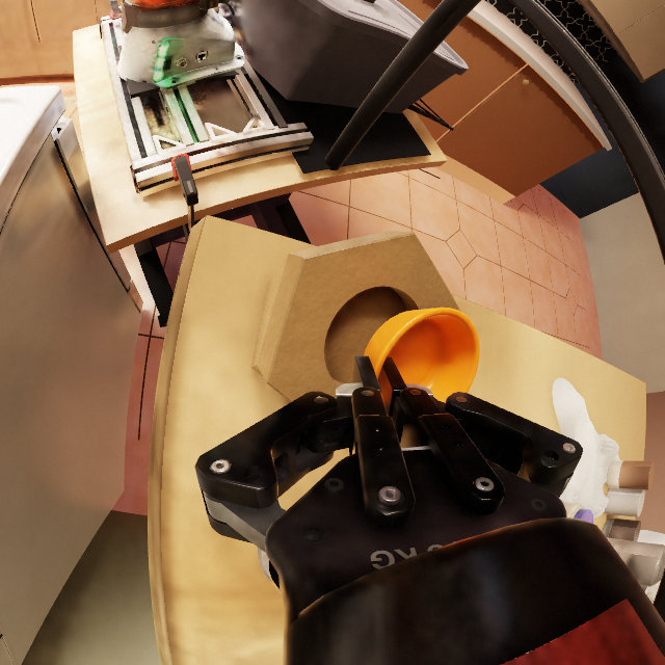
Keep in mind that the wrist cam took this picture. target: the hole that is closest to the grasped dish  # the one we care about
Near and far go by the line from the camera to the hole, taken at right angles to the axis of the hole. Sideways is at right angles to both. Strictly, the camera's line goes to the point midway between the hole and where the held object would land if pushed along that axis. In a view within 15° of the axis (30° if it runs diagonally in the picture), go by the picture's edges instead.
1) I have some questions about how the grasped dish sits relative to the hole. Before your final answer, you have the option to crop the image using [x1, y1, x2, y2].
[260, 230, 480, 450]
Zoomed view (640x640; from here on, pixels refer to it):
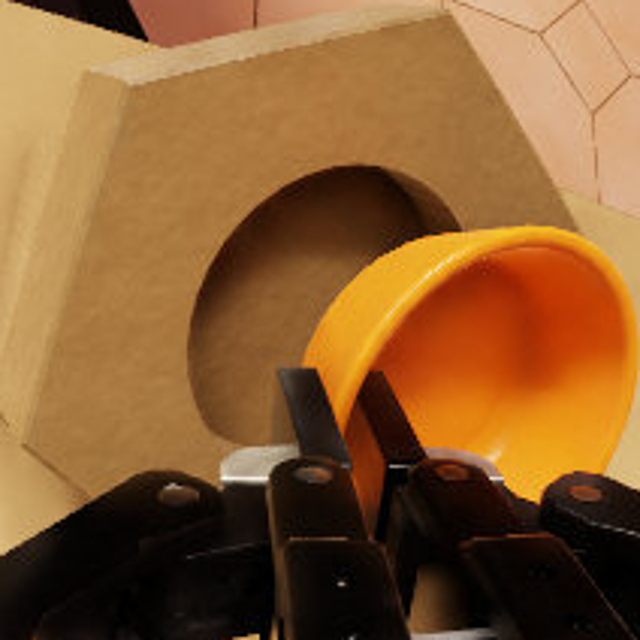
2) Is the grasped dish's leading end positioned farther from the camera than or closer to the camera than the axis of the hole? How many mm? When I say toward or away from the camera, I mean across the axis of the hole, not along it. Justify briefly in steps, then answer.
Leading end at (418, 373), hole at (343, 330)
Gap along the axis ≈ 18.1 mm
Pushed straight in, it lands at (372, 343)
Its miss has a component of 32.3 px farther from the camera
Scale that way ≈ 3.53 px/mm
Offset = 32.3 / 3.53 = 9.2 mm
So: Farther, 9.2 mm
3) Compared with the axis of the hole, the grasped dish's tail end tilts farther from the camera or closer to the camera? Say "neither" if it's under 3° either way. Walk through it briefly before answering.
If it were straight, the grasped dish would be seen about 43° from end-on
It's seen about 43° from end-on
Its tail end leans 43 - 43 = 0°
So: neither
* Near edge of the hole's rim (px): (217, 251)
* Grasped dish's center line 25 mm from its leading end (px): (492, 422)
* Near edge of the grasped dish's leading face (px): (321, 311)
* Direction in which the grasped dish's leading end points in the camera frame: [-0.40, -0.32, 0.86]
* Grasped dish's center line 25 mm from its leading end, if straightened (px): (492, 420)
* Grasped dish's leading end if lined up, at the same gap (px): (388, 359)
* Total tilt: 1°
